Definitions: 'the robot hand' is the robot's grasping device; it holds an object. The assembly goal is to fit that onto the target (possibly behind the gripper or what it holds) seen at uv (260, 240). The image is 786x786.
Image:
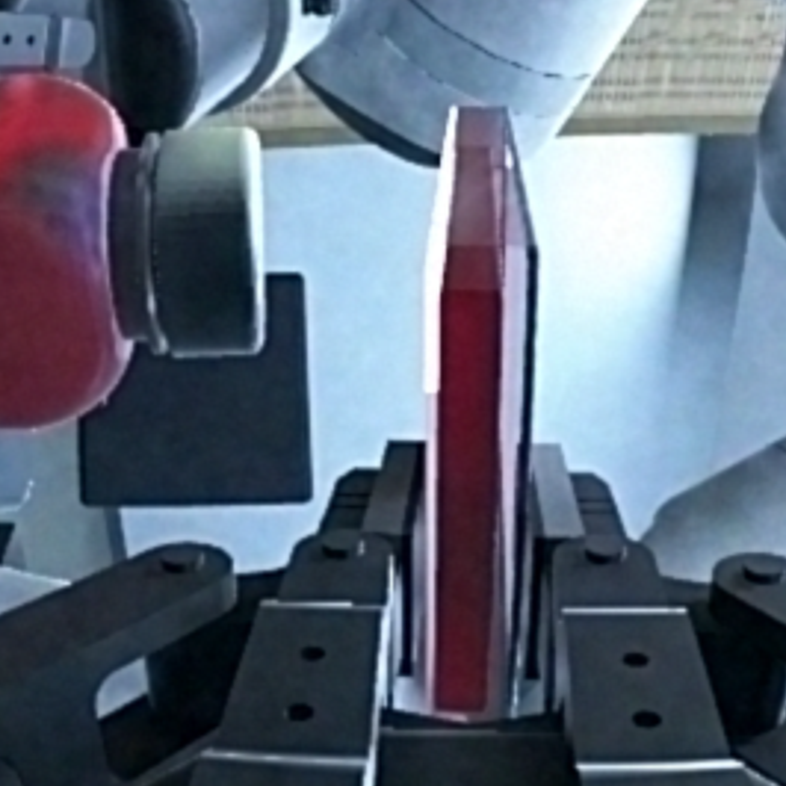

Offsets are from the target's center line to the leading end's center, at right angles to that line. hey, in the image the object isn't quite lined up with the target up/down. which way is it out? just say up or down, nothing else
down

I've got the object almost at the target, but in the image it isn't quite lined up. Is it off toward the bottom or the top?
bottom

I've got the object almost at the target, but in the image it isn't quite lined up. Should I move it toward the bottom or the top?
top

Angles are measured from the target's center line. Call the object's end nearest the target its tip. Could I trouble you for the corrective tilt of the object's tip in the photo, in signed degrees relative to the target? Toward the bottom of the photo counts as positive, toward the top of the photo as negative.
+3.0°

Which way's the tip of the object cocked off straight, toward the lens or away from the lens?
Away

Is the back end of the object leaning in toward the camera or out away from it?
toward
